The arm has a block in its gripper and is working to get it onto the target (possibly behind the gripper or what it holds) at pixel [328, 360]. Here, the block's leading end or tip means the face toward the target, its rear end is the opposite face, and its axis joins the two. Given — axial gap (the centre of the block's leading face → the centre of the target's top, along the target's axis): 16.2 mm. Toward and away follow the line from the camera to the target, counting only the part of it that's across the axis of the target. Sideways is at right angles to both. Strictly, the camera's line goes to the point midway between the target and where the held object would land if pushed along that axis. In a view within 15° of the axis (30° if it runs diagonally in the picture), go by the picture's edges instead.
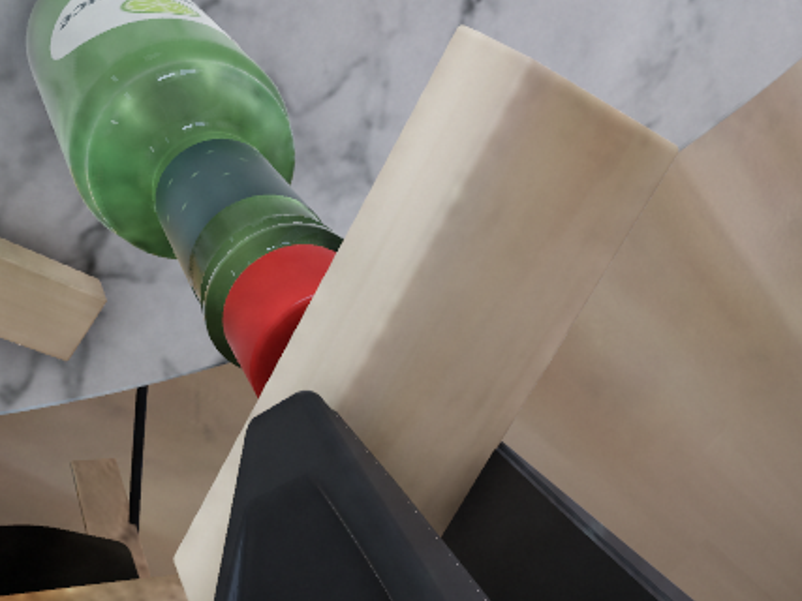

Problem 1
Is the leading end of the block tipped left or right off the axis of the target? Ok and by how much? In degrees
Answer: left, 1 degree

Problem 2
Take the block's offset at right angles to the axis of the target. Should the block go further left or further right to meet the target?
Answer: left

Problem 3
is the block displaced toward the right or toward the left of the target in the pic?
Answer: toward the right

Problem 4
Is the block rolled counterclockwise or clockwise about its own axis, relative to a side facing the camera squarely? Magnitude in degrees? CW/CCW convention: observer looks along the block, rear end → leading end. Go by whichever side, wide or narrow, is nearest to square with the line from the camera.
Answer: counterclockwise, 26 degrees

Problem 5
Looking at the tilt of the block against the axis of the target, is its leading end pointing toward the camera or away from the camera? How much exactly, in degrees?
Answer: 0 degrees

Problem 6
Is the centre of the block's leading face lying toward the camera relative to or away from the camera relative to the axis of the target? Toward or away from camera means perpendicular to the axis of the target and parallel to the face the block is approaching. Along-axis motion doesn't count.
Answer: toward

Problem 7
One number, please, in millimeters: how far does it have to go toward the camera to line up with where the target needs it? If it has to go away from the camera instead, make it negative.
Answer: -10.8 mm
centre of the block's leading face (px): [384, 337]
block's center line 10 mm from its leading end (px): [420, 378]
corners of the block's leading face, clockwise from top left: [457, 21], [605, 109], [329, 578], [170, 558]
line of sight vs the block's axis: 40 degrees
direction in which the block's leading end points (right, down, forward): [-0.43, -0.46, 0.78]
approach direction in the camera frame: [-0.41, -0.47, 0.78]
